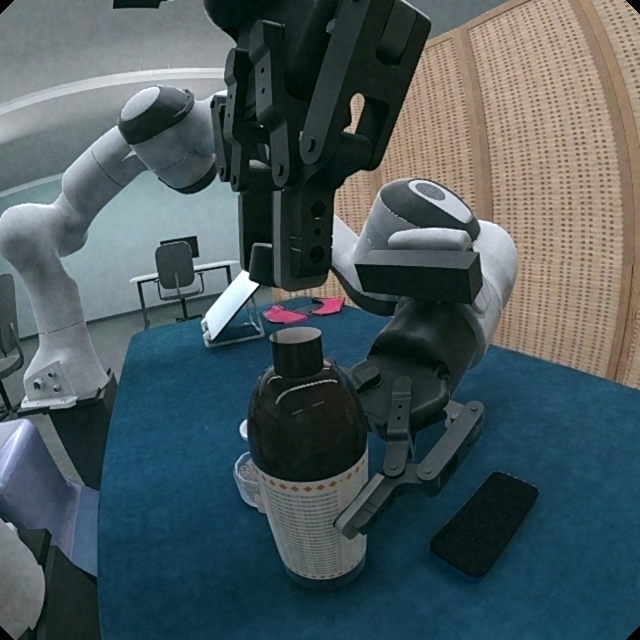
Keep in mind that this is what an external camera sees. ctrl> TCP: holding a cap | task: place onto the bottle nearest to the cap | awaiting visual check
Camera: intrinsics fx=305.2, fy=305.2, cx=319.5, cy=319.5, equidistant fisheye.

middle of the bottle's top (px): [295, 334]
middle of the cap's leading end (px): [279, 282]
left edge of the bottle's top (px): [269, 337]
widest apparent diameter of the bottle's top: 52 px
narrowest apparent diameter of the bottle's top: 16 px
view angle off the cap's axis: 80 degrees
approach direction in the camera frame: [0.09, 0.96, 0.27]
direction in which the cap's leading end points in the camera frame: [-0.17, 0.95, 0.27]
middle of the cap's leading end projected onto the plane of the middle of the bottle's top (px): [285, 335]

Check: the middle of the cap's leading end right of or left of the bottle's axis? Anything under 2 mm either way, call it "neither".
left

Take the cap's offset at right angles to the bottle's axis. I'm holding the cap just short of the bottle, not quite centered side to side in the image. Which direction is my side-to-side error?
Leftward.

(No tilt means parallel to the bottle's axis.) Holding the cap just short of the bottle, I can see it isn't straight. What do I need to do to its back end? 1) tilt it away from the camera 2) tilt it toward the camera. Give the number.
1

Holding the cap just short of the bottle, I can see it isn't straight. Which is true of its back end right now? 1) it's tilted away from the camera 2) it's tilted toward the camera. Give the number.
2
